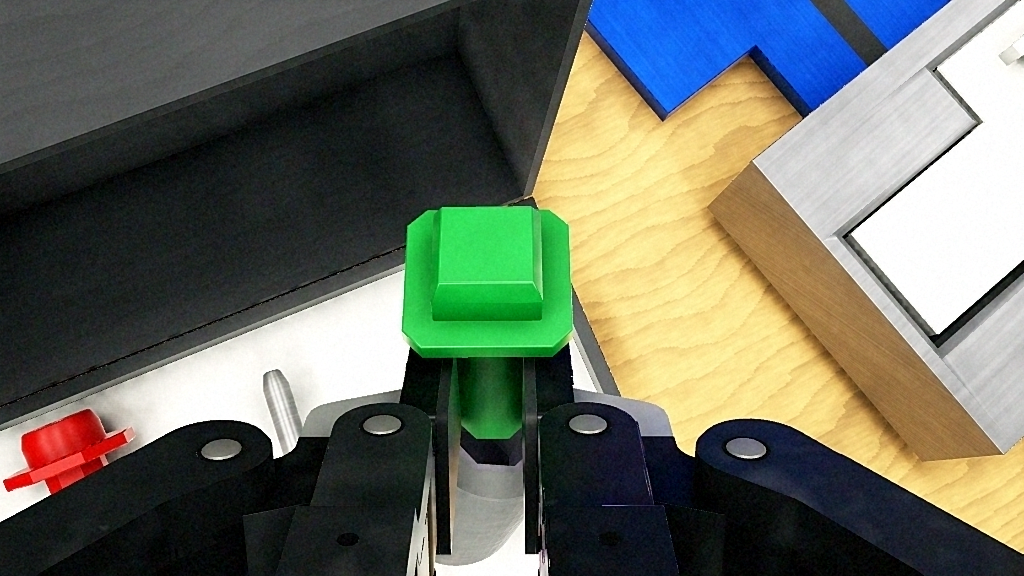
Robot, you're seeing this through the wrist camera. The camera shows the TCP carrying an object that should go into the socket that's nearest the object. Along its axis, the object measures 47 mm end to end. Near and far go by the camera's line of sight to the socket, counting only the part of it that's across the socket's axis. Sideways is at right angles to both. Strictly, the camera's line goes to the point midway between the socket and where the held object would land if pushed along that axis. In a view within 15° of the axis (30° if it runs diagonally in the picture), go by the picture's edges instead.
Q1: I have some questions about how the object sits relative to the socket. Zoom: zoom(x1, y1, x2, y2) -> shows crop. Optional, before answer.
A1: zoom(300, 196, 680, 576)
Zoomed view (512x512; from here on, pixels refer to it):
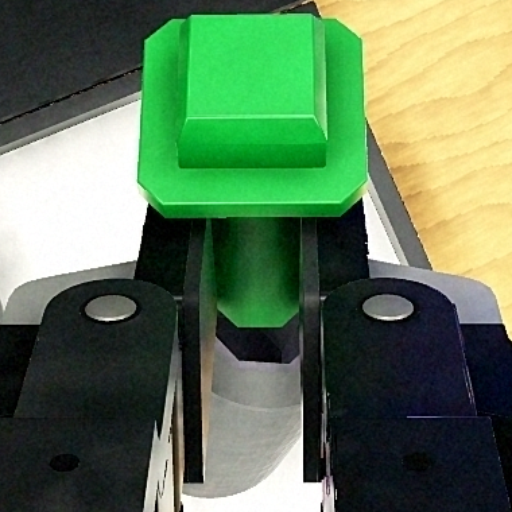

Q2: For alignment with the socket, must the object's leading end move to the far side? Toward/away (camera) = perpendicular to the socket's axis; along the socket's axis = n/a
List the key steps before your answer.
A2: Leading end at [260, 280], socket at [264, 303]
Gap along the axis ≈ 13.3 mm
Pushed straight in, it lands at [241, 317]
Its miss has a component of 22.7 px to the near side
Scale that way ≈ 6.98 px/mm
Offset = 22.7 / 6.98 = 3.3 mm
Answer: yes

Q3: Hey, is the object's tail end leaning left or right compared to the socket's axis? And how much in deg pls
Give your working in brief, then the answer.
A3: Leading end at [260, 280]
30 mm back along its center line: [254, 152]
If it were straight, that would be at [312, 180]
The difference has a component of 64.1 px left
At about 9.23 px/mm, that's 64.1 / 9.23 = 6.9 mm
Its tail end leans asin(6.9 / 30) = 13° that way, so its leading end points right
Answer: left, 13°
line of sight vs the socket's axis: 23°
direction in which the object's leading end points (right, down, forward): [0.01, 0.55, 0.84]
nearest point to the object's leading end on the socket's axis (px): [284, 267]
